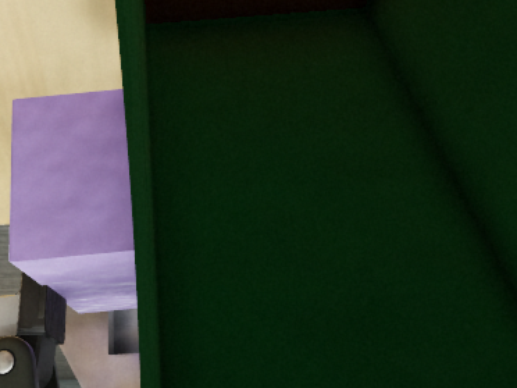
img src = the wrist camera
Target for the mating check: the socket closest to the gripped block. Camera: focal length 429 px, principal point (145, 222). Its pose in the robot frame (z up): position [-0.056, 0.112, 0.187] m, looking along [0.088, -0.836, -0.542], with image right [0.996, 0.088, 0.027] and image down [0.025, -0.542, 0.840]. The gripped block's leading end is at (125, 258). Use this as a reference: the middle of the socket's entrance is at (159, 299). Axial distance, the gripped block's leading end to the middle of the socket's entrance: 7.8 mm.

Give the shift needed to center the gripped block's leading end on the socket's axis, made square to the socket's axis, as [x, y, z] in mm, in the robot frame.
[11.4, 1.8, 13.7]
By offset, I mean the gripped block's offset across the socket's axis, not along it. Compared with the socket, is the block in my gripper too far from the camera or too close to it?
It's too far from the camera.
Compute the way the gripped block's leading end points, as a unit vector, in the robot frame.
[0.13, -0.97, -0.23]
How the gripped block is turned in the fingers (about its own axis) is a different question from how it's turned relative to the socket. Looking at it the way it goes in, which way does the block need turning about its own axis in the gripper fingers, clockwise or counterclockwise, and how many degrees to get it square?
3° clockwise
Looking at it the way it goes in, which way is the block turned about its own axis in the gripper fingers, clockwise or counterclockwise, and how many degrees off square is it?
3° counterclockwise
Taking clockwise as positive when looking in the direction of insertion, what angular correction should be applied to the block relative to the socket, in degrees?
2°
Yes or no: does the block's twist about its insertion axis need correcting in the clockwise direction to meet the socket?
Yes
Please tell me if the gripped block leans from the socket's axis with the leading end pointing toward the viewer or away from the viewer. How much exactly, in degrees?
Away, 13 deg
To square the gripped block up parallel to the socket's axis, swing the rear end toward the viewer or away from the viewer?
Away
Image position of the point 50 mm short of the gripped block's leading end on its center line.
(110, 209)
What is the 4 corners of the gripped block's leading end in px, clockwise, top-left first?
(74, 215), (169, 206), (180, 304), (77, 313)
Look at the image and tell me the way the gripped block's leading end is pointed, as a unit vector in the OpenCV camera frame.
[0.03, 0.33, 0.94]
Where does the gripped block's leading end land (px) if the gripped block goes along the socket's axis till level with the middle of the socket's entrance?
(127, 267)
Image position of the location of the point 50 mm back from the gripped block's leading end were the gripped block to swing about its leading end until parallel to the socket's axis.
(104, 172)
